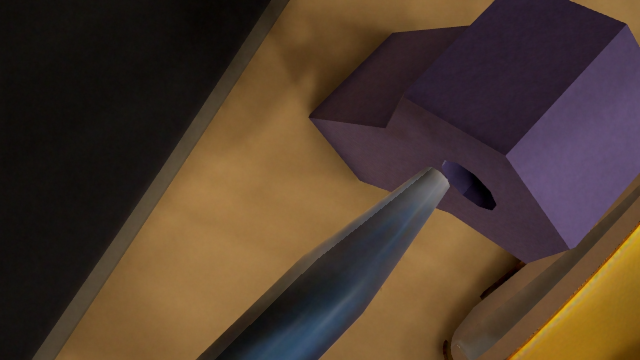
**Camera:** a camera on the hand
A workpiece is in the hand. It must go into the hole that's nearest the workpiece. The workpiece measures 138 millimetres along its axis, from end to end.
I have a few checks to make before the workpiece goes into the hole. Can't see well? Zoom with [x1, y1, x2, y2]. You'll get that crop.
[250, 10, 600, 360]
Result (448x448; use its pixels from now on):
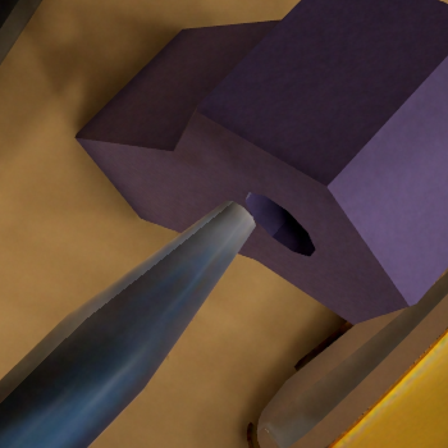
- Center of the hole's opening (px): (279, 224)
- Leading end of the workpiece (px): (239, 214)
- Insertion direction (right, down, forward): [0.69, -0.70, 0.21]
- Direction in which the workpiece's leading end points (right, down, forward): [0.67, -0.67, 0.32]
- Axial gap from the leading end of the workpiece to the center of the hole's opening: 0.4 cm
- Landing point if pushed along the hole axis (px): (266, 186)
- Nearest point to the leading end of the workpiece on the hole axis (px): (254, 251)
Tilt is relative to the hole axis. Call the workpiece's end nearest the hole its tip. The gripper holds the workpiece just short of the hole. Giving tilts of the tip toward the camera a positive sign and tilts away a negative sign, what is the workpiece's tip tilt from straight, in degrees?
-7°
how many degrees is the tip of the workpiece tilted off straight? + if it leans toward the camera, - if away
-7°
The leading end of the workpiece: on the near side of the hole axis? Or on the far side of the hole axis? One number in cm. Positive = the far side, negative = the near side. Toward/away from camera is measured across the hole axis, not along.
-0.6
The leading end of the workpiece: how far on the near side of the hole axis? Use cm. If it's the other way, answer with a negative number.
0.6
